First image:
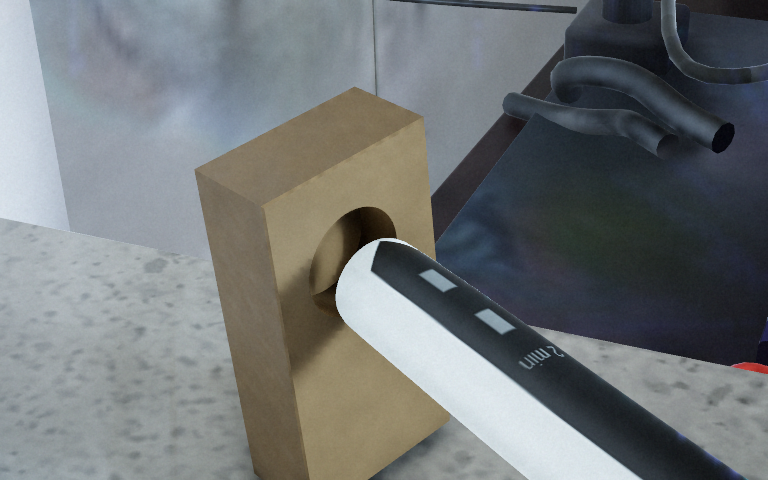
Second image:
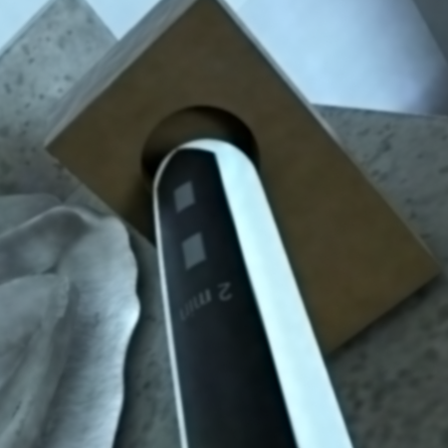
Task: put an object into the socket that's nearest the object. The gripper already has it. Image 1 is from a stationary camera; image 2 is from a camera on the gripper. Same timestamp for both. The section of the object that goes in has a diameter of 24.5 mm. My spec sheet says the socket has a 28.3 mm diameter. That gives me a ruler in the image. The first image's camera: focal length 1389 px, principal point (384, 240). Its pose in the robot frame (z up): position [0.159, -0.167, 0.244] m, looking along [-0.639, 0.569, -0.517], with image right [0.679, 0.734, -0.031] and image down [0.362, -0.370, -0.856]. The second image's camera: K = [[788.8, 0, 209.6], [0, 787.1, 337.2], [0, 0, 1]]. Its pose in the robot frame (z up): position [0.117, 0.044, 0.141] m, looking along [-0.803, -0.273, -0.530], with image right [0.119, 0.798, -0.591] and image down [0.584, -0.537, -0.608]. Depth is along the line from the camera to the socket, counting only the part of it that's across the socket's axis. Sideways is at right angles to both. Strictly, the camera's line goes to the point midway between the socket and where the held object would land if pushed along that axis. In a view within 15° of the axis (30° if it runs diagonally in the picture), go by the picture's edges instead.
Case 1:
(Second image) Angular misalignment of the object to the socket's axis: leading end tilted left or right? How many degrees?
1 degree right

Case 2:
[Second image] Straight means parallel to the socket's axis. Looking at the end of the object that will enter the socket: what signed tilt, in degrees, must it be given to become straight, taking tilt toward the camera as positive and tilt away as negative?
-5°

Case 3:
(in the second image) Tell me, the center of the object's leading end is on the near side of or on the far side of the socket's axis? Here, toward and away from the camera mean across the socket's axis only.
far side
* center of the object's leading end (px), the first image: (371, 279)
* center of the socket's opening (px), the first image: (354, 262)
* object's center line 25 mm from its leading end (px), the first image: (442, 331)
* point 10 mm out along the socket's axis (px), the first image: (382, 278)
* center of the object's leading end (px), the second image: (205, 183)
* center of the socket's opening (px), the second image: (200, 164)
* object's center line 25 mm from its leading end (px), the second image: (218, 245)
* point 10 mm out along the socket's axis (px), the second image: (205, 182)
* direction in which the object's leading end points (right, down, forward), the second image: [-0.11, -0.65, 0.75]
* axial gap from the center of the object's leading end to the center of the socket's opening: 7 mm
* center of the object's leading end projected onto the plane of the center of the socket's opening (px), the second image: (201, 170)
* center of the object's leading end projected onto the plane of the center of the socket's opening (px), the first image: (351, 268)

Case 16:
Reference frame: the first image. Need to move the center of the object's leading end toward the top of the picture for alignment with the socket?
yes
